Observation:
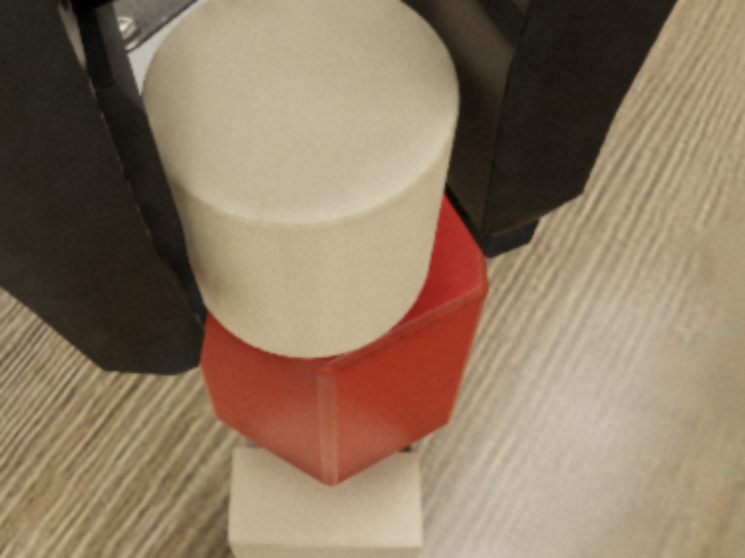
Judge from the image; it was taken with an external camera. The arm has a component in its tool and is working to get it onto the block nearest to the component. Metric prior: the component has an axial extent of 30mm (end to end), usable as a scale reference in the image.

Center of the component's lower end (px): (309, 246)
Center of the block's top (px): (331, 213)
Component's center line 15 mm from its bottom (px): (304, 176)
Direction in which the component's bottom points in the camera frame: [-0.16, 0.55, 0.82]
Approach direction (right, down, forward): [-0.16, 0.65, 0.74]
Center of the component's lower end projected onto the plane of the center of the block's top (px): (310, 260)
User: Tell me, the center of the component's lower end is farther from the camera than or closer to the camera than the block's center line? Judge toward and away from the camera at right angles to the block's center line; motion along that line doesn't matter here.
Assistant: Closer
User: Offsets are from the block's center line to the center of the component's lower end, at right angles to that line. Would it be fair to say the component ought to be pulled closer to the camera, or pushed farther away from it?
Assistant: pushed
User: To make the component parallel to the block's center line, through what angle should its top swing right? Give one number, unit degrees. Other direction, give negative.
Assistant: 1.2
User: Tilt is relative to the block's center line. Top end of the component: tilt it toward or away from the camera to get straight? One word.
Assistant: away
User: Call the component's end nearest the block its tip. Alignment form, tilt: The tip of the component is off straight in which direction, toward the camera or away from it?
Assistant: The tip is off straight by 7.5° away from the camera.
